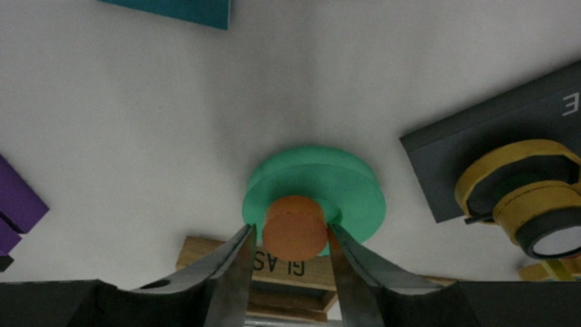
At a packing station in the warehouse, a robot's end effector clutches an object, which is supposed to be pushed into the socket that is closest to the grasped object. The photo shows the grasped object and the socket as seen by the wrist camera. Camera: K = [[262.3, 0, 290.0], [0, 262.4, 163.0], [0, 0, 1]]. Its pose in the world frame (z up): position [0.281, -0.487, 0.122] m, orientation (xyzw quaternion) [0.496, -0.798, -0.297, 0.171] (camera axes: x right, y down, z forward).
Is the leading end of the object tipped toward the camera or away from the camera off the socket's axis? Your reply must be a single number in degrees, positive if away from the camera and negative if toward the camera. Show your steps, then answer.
If it were straight, the object would be seen about 52° from end-on
It's seen about 41° from end-on
Its tail end leans 52 - 41 = 11° toward the camera, so its leading end points away from the camera
So: 11

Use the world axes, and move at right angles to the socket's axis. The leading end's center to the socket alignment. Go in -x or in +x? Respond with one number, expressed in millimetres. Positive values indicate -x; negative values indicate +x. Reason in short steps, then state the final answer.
Move right ≈ 11.0 mm, along [-0.41, -0.91, 0.00]
Move away from the camera ≈ 9.2 mm, along [-0.91, 0.41, 0.00]
x: 11.0 × -0.41 + 9.2 × -0.91 = -12.9 mm
So: 12.9

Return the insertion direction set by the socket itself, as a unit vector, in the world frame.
[0.00, 0.00, -1.00]

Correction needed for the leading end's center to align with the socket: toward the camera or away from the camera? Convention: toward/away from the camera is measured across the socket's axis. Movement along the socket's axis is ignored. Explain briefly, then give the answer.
Leading end at [294, 220], socket at [312, 218]
Gap along the axis ≈ 8.3 mm
Pushed straight in, it lands at [295, 209]
Its miss has a component of 9.5 px toward the camera
Scale that way ≈ 1.03 px/mm
Offset = 9.5 / 1.03 = 9.2 mm
So: away

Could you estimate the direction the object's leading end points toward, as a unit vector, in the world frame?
[-0.17, 0.09, -0.98]

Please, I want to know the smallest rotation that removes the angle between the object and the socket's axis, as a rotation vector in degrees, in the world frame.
[-5, -10, 0]
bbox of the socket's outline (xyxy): [283, 198, 342, 235]
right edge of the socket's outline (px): [342, 218]
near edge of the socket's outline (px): [313, 198]
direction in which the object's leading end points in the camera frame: [0.01, -0.48, 0.88]
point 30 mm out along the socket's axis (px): [315, 262]
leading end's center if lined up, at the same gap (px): [313, 229]
